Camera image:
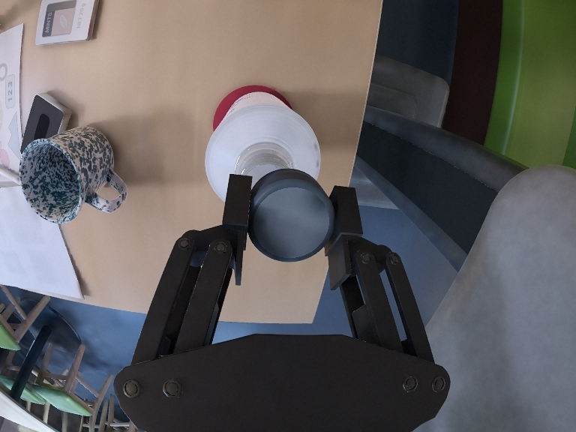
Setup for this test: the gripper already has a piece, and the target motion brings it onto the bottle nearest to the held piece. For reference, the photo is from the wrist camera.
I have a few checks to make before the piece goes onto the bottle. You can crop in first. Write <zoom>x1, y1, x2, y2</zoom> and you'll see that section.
<zoom>190, 110, 340, 260</zoom>
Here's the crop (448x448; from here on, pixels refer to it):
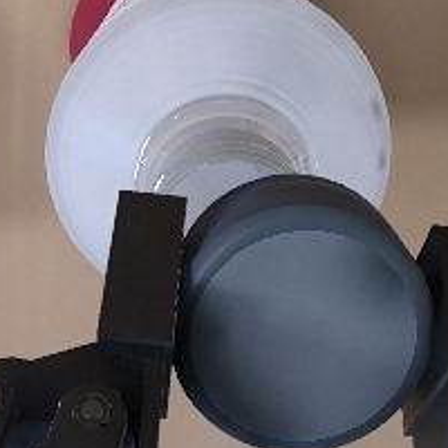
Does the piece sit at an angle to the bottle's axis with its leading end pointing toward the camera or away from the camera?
Away
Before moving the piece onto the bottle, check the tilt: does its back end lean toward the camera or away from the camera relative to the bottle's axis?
Toward
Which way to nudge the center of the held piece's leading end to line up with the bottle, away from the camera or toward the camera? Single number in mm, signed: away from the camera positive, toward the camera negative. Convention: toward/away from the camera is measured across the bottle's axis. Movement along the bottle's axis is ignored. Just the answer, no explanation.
-2.0
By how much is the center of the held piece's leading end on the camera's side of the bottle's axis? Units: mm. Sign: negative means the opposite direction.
-2.0
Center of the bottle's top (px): (231, 234)
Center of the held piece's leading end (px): (289, 289)
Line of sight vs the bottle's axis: 23°
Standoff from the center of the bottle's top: 17.2 mm
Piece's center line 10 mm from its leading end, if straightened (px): (299, 326)
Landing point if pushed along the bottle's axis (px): (276, 237)
